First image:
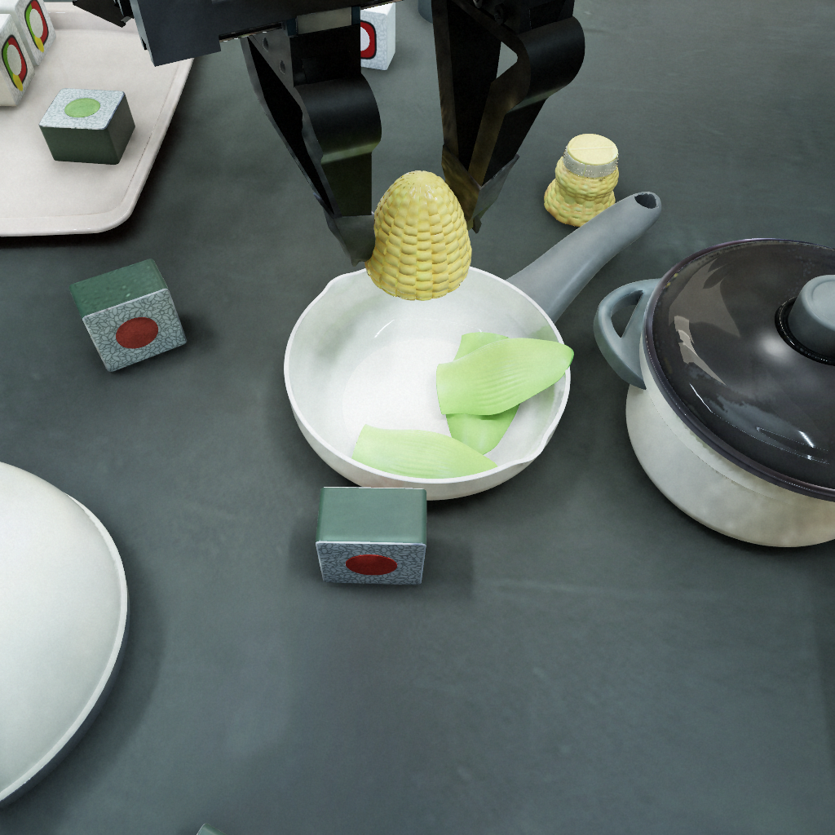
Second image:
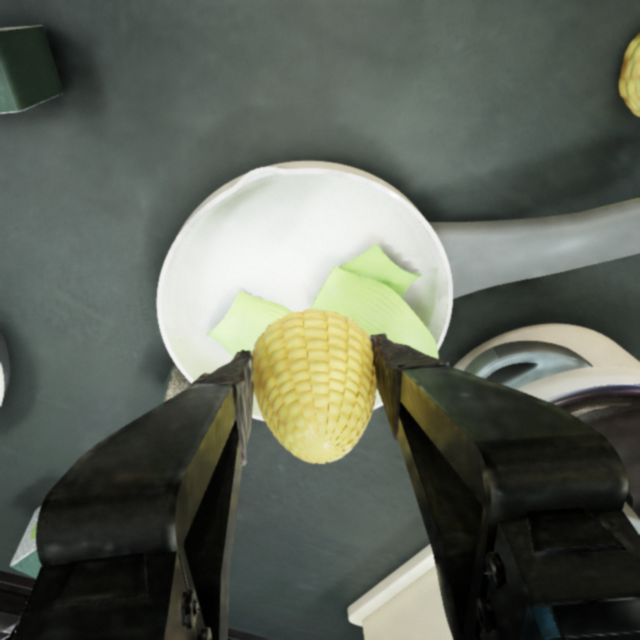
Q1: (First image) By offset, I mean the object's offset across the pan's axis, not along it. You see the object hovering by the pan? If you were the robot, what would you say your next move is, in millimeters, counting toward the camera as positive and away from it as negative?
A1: +10.2 mm
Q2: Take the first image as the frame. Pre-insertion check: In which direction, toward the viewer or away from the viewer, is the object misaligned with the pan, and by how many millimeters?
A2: Away from the viewer, 10.2 mm
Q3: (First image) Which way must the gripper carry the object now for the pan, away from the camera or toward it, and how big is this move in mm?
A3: Toward the camera, 10.2 mm.
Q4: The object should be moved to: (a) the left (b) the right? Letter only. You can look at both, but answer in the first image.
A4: b
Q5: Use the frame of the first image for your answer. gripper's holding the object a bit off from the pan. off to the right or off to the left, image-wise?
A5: to the left
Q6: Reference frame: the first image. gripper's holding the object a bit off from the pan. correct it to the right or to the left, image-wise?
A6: to the right
